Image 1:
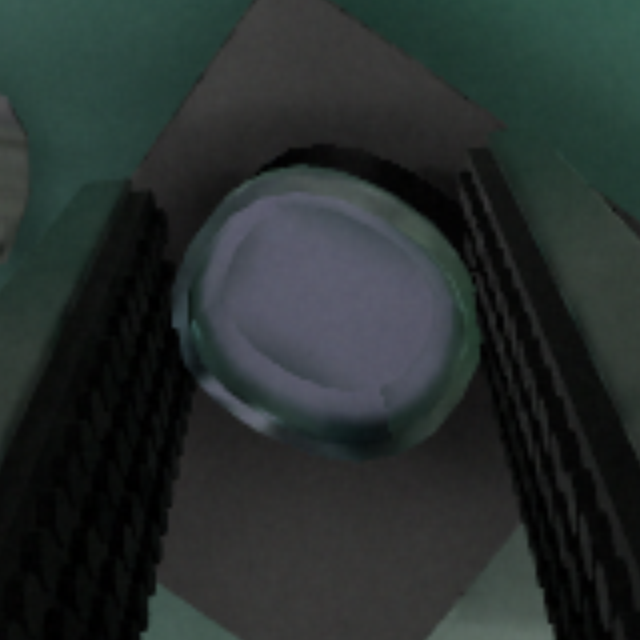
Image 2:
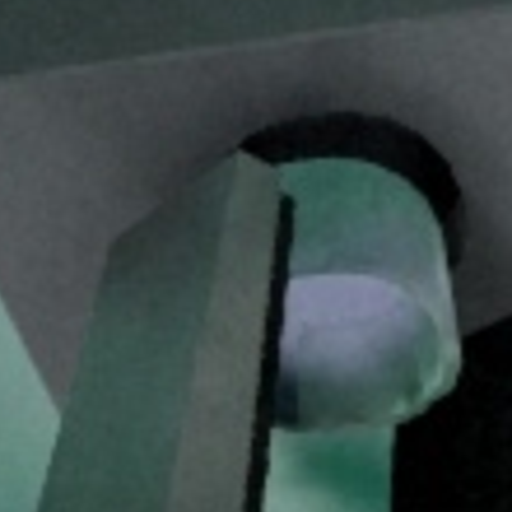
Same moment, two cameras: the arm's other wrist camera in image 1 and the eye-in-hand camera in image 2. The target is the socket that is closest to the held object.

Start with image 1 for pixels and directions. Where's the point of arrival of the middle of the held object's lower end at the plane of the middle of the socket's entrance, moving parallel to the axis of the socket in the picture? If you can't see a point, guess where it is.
(333, 288)

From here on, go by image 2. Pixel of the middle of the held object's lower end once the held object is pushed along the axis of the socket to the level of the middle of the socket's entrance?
(326, 214)

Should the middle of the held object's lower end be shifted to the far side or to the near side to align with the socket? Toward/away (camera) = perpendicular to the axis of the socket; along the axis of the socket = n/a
Far side

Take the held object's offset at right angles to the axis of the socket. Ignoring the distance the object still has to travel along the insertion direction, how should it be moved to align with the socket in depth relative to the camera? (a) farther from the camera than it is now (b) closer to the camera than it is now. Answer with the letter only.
a

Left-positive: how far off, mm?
1.5 mm

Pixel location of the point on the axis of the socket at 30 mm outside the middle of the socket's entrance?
(347, 483)

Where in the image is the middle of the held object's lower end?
(326, 244)

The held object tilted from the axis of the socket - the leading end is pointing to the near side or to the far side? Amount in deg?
Near side, 3.6 deg

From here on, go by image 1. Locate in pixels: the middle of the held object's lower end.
(329, 295)

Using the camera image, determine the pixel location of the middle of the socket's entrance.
(349, 283)

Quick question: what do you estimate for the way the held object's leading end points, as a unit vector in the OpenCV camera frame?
[0.02, -0.07, 1.00]

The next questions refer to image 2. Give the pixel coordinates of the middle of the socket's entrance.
(341, 219)

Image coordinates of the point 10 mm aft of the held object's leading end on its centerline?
(331, 329)

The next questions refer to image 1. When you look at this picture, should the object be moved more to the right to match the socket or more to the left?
right

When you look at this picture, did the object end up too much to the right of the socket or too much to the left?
left
